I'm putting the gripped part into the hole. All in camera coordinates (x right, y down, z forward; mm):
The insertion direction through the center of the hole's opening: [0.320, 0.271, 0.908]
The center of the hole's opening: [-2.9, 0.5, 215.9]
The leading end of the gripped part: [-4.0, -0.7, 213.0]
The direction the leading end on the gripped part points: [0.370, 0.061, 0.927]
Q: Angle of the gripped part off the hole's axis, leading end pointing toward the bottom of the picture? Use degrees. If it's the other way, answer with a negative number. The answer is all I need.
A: -12.0

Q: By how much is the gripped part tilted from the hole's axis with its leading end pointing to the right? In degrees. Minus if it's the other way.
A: 3.5

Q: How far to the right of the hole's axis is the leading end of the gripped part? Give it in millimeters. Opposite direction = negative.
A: 0
